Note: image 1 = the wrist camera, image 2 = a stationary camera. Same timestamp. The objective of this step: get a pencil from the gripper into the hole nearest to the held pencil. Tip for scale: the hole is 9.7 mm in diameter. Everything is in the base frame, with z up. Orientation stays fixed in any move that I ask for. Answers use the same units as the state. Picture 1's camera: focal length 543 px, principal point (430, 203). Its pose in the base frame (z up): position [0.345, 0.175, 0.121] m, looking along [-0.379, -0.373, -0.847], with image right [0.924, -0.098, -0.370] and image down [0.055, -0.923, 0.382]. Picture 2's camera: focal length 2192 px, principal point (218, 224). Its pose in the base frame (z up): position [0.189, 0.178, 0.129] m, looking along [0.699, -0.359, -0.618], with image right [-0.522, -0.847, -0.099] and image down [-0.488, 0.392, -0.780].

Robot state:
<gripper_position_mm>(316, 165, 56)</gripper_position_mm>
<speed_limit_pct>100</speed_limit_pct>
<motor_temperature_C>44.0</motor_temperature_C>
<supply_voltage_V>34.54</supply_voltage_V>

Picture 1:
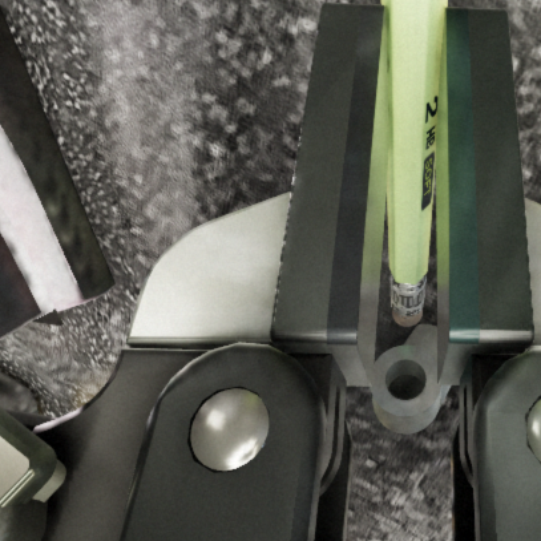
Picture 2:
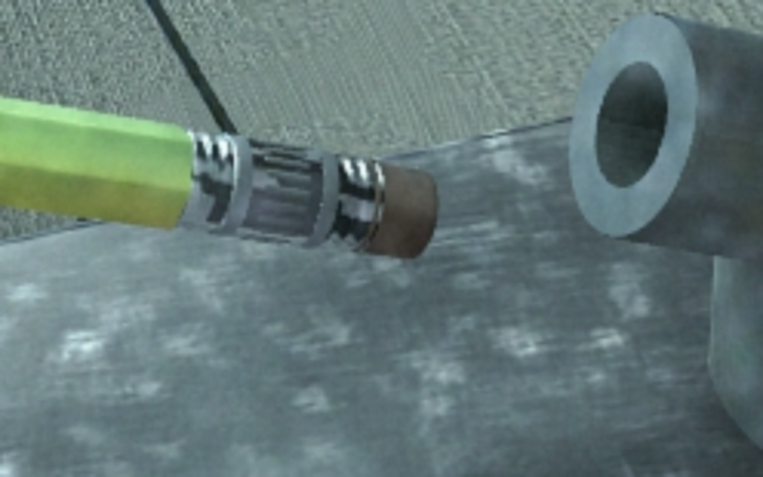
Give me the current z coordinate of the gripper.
56
